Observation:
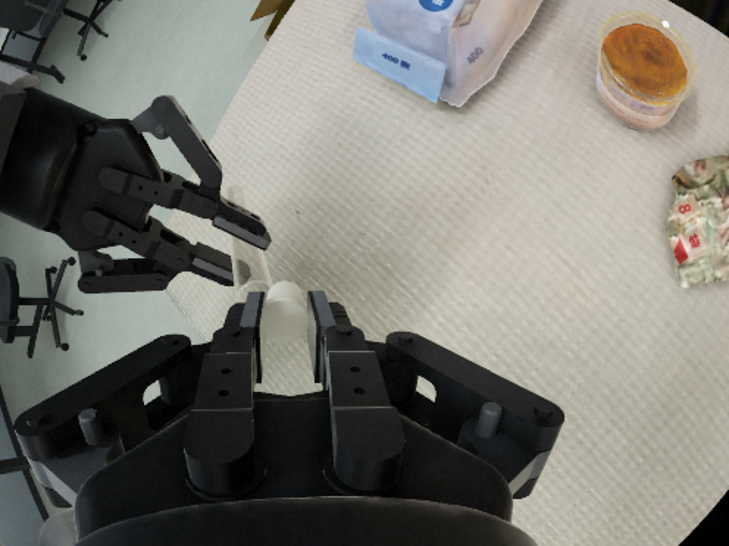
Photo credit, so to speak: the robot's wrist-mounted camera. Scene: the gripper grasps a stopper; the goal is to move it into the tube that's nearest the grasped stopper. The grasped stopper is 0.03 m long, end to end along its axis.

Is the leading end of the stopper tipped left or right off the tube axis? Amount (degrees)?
6° right
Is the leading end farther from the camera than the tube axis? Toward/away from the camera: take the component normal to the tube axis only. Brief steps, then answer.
Leading end at (284, 296), tube at (256, 298)
Gap along the axis ≈ 13.7 mm
Pushed straight in, it lands at (280, 283)
Its miss has a component of 8.7 px closer to the camera
Scale that way ≈ 1.72 px/mm
Offset = 8.7 / 1.72 = 5.1 mm
Final answer: no
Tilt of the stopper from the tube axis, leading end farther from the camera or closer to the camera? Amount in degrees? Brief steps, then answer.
If it were straight, the stopper would be seen about 32° from end-on
It's seen about 19° from end-on
Its tail end leans 32 - 19 = 13° closer to the camera, so its leading end points farther from the camera
Final answer: 13° farther
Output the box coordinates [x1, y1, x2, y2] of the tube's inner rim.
[238, 283, 273, 313]
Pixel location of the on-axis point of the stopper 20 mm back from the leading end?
(285, 312)
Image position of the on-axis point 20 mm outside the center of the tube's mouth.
(260, 320)
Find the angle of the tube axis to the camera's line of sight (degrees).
31
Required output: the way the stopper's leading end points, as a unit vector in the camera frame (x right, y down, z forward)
[-0.03, -0.30, 0.95]
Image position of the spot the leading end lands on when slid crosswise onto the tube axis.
(259, 313)
